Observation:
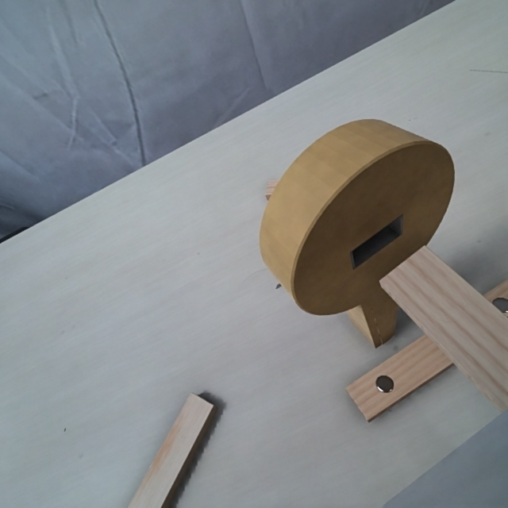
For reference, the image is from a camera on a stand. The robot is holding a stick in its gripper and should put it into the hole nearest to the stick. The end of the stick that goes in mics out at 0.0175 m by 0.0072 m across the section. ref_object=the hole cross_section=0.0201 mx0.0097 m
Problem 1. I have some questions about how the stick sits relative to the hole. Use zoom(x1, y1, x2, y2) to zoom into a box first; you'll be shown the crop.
zoom(228, 150, 508, 430)
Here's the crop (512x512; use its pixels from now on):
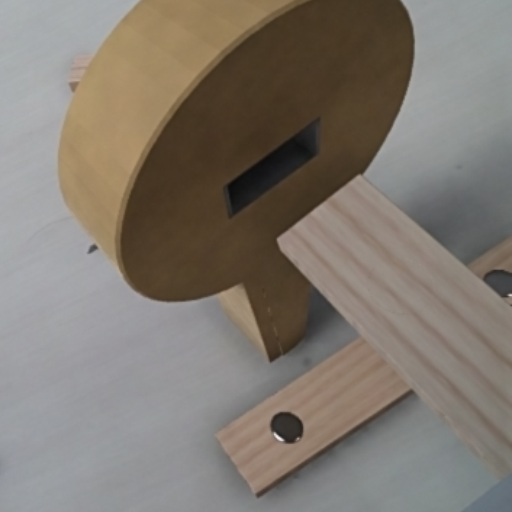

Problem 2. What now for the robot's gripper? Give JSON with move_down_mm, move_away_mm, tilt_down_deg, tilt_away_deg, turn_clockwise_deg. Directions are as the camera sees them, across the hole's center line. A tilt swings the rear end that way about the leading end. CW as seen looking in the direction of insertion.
{"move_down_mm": -1.1, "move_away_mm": -1.8, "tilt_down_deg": -6, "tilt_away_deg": -8, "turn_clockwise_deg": 12}

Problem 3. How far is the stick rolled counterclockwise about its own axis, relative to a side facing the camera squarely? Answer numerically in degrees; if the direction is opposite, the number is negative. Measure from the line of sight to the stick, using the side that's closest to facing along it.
-11

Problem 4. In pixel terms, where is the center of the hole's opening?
(273, 169)

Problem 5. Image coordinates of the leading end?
(318, 212)

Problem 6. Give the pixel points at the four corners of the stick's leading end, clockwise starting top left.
(275, 238), (360, 173), (359, 187), (279, 249)

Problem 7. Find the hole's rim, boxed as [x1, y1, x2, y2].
[227, 121, 315, 215]

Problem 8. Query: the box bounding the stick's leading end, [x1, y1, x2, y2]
[275, 173, 360, 249]

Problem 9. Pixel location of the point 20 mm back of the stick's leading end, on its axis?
(411, 303)

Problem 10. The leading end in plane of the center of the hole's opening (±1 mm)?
no

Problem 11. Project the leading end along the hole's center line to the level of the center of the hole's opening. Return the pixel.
(272, 177)

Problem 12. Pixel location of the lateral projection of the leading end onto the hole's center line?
(319, 205)
